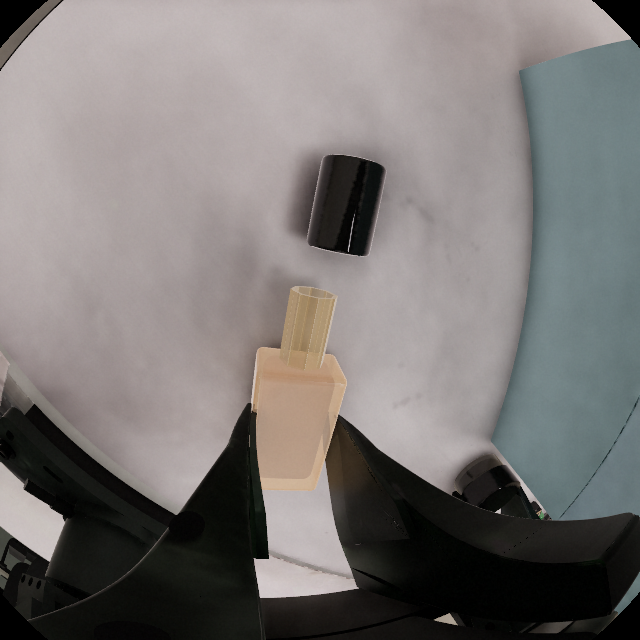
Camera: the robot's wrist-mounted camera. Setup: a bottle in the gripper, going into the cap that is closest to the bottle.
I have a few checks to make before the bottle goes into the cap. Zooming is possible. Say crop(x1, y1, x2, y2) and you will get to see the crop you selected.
crop(160, 160, 430, 430)
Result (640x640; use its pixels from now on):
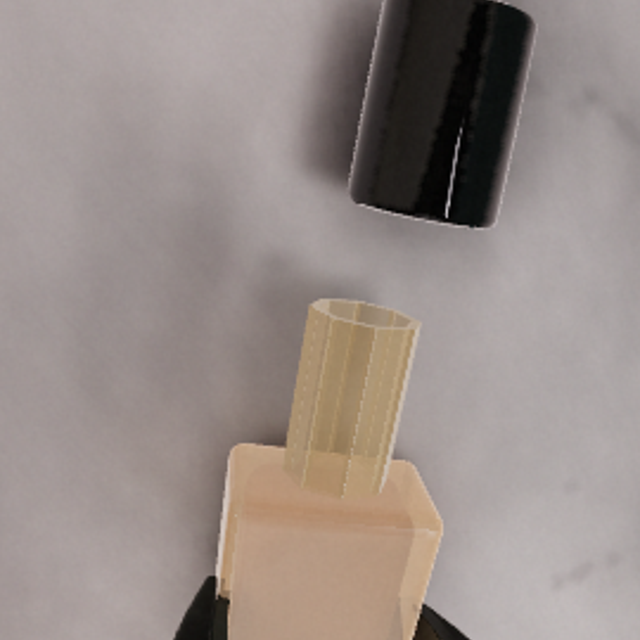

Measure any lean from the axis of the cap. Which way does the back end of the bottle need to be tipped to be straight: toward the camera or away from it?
The back end needs to be tipped away from the camera.

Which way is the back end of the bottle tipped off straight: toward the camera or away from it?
The back end is tipped toward the camera.

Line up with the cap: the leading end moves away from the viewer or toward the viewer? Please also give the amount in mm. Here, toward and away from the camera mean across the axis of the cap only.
Unclear from this view: somewhere between 6 mm toward and 8 mm away. I'd look again from closer, or from another side.
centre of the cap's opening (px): (421, 212)
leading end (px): (366, 313)
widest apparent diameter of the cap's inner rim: 129 px
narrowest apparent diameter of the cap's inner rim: 13 px
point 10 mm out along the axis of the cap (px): (407, 280)
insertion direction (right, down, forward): [0.18, -0.92, -0.34]

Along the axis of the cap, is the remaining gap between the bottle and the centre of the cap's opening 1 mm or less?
no
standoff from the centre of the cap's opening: 16 mm
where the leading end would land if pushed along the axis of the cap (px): (386, 206)
